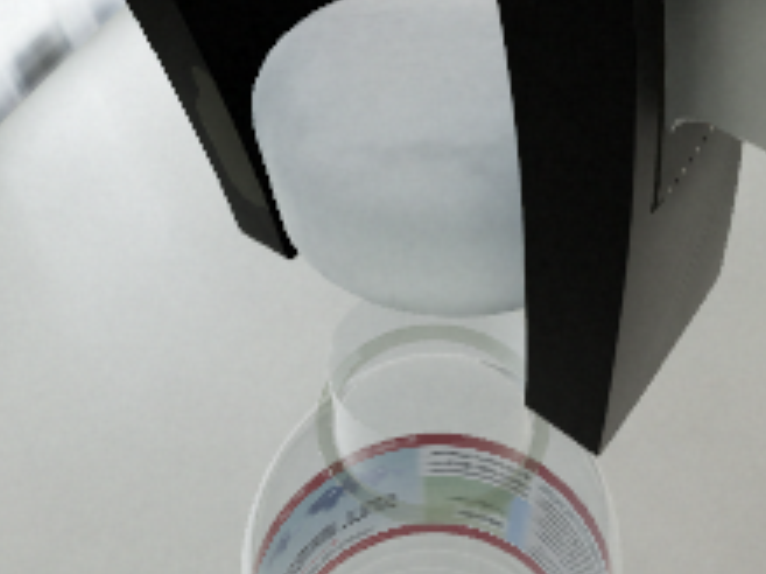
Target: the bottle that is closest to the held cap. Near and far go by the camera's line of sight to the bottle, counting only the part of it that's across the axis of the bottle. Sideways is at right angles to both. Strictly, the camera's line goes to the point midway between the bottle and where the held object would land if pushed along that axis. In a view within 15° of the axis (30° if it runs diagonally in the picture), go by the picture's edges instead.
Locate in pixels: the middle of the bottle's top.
[429, 354]
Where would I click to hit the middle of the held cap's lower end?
[452, 182]
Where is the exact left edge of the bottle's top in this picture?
[325, 357]
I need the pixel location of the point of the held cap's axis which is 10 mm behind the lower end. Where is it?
[435, 76]
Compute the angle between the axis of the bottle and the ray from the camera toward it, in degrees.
41.4
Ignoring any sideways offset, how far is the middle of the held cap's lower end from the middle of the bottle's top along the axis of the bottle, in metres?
0.024 m
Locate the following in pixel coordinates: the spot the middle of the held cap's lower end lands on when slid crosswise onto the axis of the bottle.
[407, 160]
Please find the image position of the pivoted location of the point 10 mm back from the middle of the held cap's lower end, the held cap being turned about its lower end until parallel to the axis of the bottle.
[436, 71]
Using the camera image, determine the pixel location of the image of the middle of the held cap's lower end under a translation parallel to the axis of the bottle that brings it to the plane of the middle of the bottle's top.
[463, 380]
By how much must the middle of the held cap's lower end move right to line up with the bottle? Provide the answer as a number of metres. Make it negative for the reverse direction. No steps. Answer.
-0.003
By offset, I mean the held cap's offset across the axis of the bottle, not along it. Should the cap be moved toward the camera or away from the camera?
away from the camera
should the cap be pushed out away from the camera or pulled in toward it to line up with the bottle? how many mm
pushed out away from the camera, 3 mm
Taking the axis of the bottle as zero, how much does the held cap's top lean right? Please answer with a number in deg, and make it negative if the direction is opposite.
-1.2
